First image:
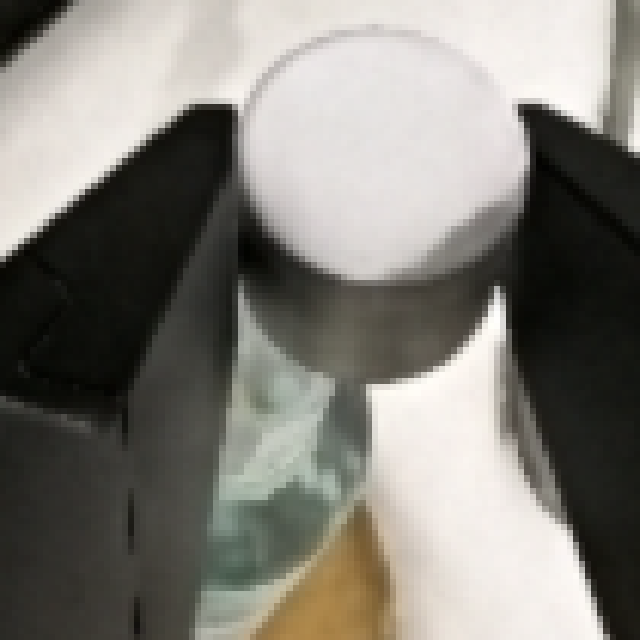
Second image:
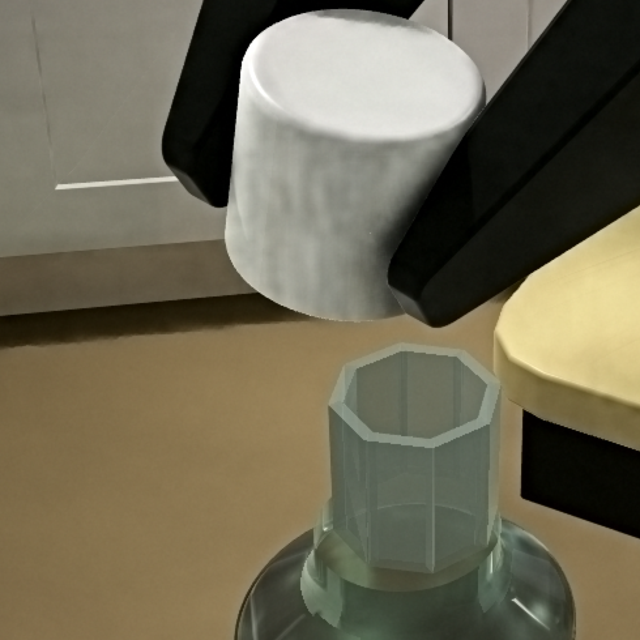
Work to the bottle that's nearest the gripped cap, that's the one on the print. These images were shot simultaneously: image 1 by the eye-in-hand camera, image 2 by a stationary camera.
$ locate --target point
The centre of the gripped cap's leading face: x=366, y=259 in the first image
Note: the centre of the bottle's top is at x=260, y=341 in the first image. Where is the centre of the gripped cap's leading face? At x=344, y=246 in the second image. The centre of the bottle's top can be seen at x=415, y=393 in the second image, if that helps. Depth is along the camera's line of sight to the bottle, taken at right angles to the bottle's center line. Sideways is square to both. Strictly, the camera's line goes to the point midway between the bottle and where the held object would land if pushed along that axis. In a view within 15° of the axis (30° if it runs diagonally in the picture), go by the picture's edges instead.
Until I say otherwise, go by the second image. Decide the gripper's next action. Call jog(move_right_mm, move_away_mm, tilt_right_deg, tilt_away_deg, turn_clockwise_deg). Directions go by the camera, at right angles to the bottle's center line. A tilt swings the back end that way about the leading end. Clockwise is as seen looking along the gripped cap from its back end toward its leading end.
jog(6.9, -2.8, -7, 6, 0)
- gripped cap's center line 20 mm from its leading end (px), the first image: x=381, y=152
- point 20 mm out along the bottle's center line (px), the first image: x=294, y=261
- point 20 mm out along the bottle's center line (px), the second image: x=414, y=233
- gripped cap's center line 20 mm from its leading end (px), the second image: x=366, y=81
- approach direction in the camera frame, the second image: [-0.09, 0.82, 0.57]
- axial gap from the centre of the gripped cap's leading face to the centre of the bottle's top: 16.7 mm
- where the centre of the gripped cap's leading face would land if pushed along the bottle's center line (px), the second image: x=348, y=378
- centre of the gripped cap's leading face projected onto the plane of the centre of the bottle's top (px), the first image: x=330, y=325
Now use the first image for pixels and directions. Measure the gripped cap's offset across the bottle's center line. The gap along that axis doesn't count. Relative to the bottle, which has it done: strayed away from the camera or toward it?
away
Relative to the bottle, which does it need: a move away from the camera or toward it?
toward
